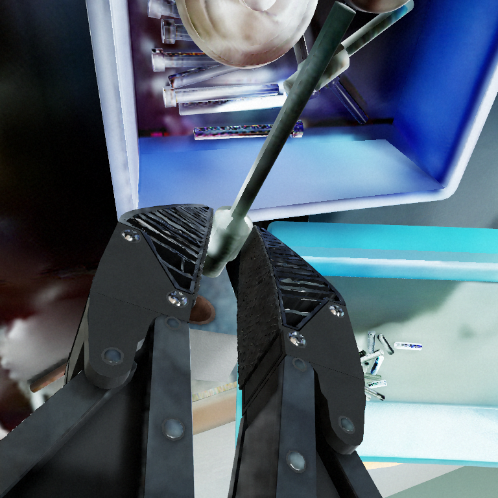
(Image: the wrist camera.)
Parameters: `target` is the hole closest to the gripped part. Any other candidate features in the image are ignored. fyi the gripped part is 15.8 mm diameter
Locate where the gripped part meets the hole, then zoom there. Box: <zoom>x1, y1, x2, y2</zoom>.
<zoom>100, 130, 320, 350</zoom>
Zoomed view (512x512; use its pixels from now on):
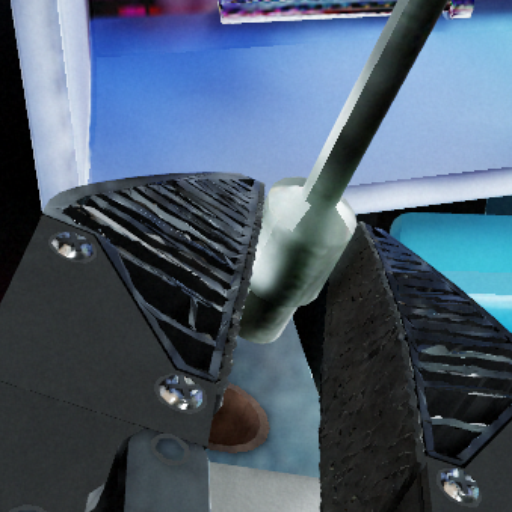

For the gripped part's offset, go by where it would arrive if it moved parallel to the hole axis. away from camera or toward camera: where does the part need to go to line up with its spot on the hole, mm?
toward camera, 3 mm

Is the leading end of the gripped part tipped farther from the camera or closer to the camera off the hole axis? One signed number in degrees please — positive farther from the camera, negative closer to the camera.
16

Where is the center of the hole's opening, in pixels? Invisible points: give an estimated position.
(214, 411)

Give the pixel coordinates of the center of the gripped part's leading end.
(254, 320)

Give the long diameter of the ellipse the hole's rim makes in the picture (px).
98 px

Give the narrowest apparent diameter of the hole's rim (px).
58 px

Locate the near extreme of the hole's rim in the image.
(201, 439)

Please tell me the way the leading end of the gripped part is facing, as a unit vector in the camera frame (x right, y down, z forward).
[-0.39, 0.65, 0.65]

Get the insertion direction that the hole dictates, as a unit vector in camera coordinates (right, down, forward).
[-0.40, 0.81, 0.42]

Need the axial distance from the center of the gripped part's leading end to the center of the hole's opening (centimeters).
2.0 cm

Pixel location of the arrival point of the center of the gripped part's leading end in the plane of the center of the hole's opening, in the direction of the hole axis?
(217, 402)
